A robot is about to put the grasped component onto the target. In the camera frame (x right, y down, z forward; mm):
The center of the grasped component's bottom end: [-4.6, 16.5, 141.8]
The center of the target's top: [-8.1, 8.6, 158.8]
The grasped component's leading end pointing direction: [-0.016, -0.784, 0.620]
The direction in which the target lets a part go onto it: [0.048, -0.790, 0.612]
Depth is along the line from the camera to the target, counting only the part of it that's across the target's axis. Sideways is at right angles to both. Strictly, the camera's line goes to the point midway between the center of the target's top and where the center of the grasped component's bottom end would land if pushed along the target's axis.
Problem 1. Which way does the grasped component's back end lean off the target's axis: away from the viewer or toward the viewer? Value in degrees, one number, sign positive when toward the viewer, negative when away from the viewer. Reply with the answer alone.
1

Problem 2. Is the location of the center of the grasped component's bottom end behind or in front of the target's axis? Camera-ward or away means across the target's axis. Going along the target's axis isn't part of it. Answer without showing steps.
In front

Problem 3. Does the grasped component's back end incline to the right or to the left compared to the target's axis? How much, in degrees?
Right, 4 degrees

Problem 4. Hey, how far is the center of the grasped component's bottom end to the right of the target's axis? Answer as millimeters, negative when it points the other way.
3.6
